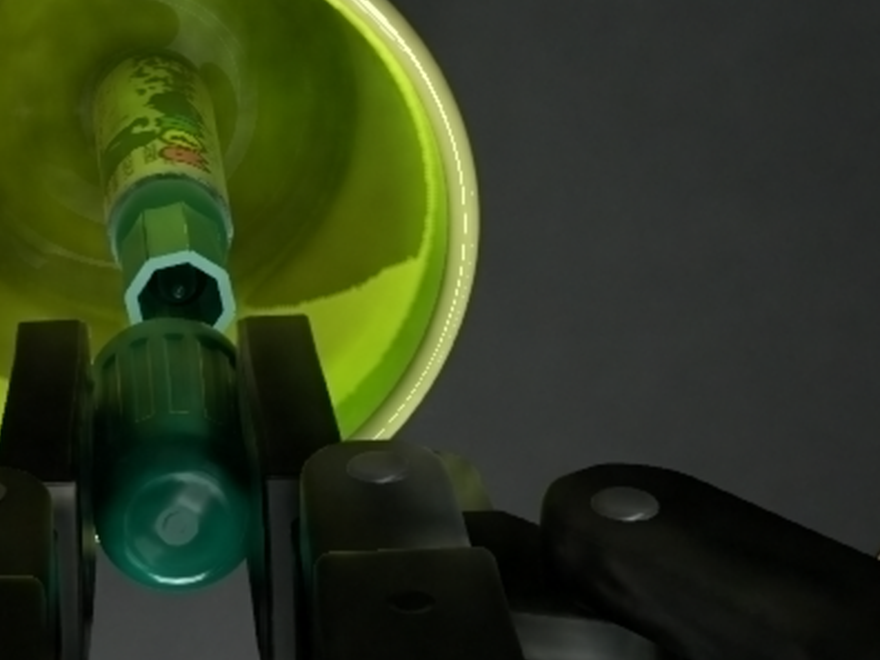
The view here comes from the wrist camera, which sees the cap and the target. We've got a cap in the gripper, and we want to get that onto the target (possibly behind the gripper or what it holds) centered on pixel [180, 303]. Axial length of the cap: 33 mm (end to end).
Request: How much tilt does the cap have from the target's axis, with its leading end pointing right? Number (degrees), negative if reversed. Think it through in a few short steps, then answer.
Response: Leading end at (168, 395)
30 mm back along its center line: (178, 509)
If it were straight, that would be at (181, 512)
The difference has a component of 2.7 px left
At about 11.35 px/mm, that's 2.7 / 11.35 = 0.2 mm
Its tail end leans asin(0.2 / 30) = 0° that way
Final answer: 0
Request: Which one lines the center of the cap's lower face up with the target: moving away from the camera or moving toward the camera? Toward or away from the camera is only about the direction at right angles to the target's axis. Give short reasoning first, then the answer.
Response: Leading end at (168, 395), target at (180, 303)
Gap along the axis ≈ 25.3 mm
Pushed straight on, it lands at (160, 319)
Its miss has a component of 12.7 px away from the camera
Scale that way ≈ 8.27 px/mm
Offset = 12.7 / 8.27 = 1.5 mm
Final answer: toward
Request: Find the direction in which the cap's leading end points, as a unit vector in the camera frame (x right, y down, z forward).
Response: [-0.04, -0.24, 0.97]
